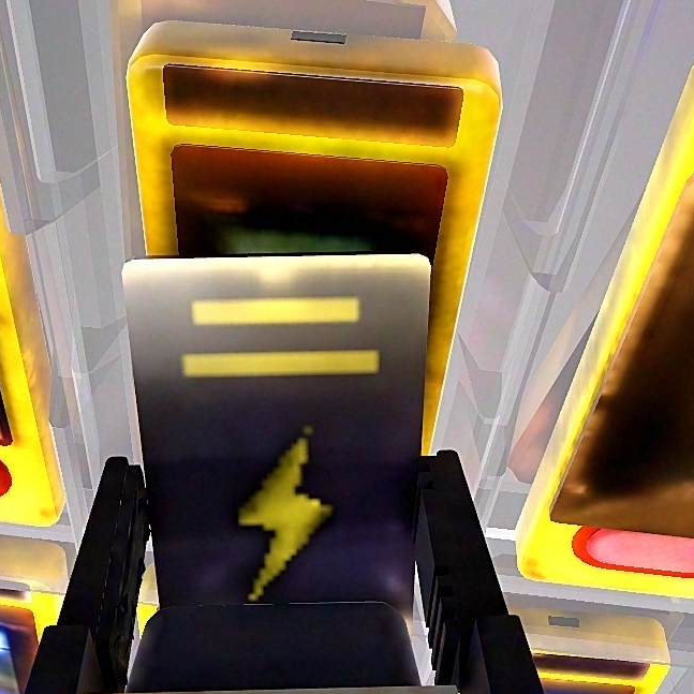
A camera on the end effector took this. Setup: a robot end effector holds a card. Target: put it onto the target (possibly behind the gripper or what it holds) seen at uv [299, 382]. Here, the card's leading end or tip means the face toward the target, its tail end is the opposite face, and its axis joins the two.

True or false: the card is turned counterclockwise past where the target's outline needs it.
True
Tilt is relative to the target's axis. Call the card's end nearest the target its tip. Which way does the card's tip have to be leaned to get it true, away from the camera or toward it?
Toward
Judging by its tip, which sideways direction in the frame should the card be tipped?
Right
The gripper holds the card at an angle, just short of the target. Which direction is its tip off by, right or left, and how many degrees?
Left, 4 degrees
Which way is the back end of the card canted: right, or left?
It's canted right.
